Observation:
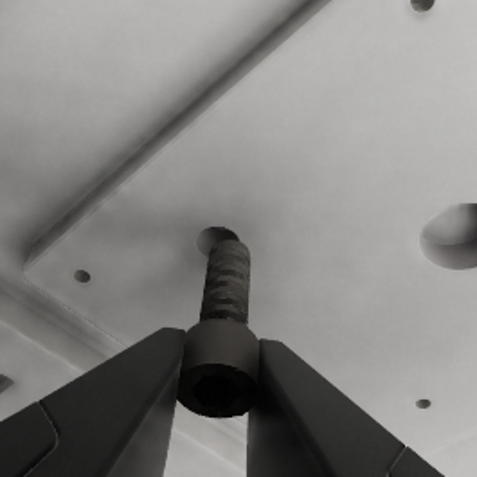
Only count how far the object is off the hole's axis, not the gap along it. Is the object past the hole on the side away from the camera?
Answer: No
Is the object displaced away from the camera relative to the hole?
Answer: No
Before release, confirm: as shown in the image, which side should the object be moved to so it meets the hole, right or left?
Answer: Left
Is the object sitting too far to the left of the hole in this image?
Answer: No
